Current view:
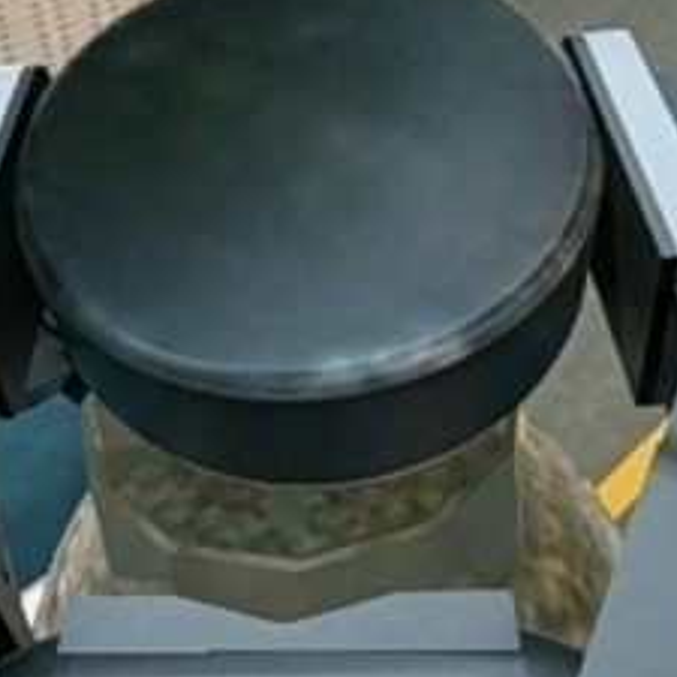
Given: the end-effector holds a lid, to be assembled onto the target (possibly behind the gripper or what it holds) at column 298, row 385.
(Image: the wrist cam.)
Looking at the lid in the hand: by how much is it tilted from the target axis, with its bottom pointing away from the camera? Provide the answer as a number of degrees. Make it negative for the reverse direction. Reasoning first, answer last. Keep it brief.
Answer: If it were straight, the lid would be seen about 58° from end-on
It's seen about 38° from end-on
Its top leans 58 - 38 = 20° nearer to the camera, so its bottom points further from the camera
=> 20

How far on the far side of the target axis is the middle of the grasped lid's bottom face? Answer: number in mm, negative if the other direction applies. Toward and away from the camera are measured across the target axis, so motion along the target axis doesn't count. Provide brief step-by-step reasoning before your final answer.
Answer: Bottom at [314, 235], target at [298, 385]
Gap along the axis ≈ 22.1 mm
Pushed straight on, it lands at [332, 377]
Its miss has a component of 3.3 px further from the camera
Scale that way ≈ 5.0 px/mm
Offset = 3.3 / 5.0 = 0.7 mm
=> 0.7

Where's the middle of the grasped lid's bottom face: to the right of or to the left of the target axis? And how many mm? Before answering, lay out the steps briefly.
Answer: Bottom at [314, 235], target at [298, 385]
Gap along the axis ≈ 22.1 mm
Pushed straight on, it lands at [332, 377]
Its miss has a component of 35.2 px to the right
Scale that way ≈ 7.51 px/mm
Offset = 35.2 / 7.51 = 4.7 mm
=> right, 4.7 mm

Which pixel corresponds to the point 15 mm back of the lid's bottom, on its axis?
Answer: [303, 155]
